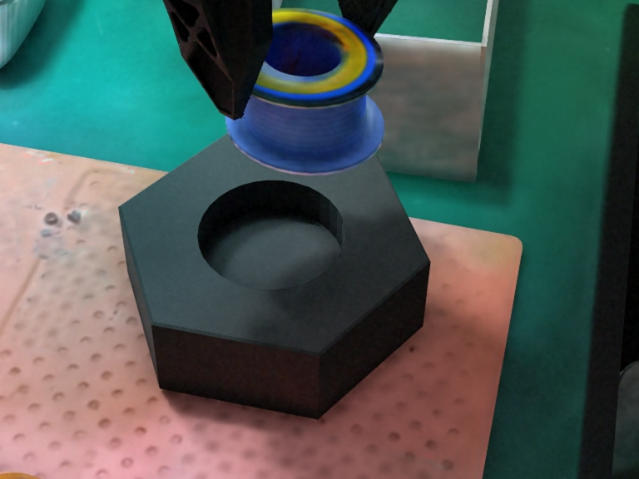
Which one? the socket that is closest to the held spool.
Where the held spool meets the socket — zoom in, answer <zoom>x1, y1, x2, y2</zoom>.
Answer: <zoom>150, 10, 490, 350</zoom>
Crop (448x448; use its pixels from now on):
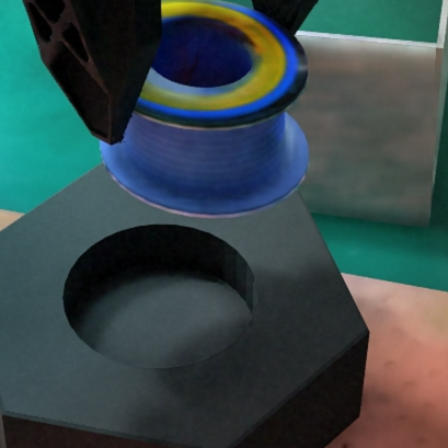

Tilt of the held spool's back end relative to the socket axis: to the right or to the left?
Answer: Right

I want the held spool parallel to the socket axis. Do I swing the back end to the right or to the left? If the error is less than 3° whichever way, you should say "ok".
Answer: Left

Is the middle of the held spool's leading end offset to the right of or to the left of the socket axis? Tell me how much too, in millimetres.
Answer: Right, 10 mm

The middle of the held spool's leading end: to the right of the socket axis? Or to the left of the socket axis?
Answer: Right

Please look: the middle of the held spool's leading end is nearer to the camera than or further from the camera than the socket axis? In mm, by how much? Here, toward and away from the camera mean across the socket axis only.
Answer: Nearer, 2 mm

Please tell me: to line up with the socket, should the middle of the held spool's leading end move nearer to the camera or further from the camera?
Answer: Further

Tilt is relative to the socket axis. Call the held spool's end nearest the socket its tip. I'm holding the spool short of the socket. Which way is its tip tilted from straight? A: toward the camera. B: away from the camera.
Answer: A

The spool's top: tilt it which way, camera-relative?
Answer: Toward the camera.

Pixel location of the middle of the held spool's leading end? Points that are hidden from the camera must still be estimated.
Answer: (204, 150)

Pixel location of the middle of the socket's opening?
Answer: (160, 293)

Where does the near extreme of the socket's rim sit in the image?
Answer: (159, 368)

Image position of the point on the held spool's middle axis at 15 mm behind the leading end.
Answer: (210, 89)

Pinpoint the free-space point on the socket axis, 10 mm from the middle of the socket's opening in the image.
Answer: (159, 261)

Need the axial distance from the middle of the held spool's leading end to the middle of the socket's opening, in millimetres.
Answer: 44 mm

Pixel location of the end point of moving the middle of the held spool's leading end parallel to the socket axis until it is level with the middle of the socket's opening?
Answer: (203, 298)
